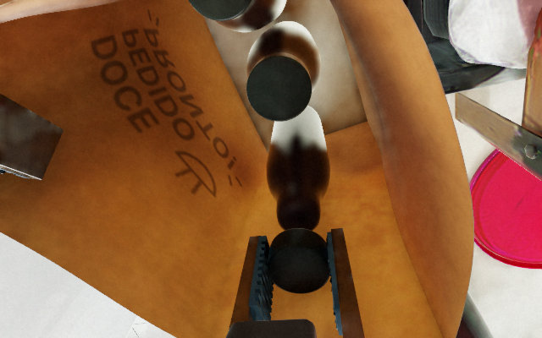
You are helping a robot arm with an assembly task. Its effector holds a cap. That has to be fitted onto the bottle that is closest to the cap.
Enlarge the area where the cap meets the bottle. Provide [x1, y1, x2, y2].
[240, 180, 350, 290]
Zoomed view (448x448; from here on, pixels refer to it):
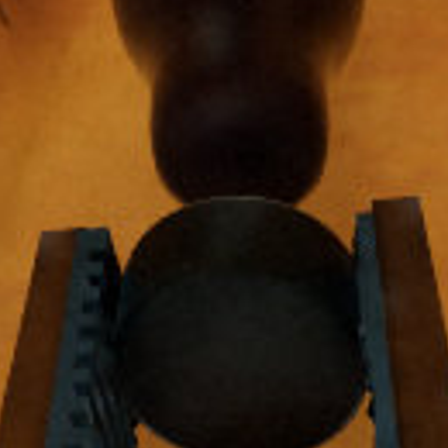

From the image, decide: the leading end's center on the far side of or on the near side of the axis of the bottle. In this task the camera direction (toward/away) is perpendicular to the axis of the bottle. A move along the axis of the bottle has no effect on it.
far side

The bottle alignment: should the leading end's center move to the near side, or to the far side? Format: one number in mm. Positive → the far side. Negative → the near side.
-4.5

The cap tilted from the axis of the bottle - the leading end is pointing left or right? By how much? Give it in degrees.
1.6° right
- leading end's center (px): (241,291)
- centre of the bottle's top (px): (239,168)
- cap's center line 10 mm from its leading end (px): (240,345)
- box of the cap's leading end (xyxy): [122, 193, 363, 381]
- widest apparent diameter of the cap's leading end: 241 px
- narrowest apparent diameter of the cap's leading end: 187 px
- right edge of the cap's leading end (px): (363,294)
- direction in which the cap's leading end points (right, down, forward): [0.10, -0.44, 0.89]

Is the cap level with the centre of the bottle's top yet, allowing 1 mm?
no
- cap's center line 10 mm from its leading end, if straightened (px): (242,346)
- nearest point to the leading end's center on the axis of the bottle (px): (241,264)
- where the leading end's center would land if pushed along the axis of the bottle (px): (240,193)
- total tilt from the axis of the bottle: 1.6°
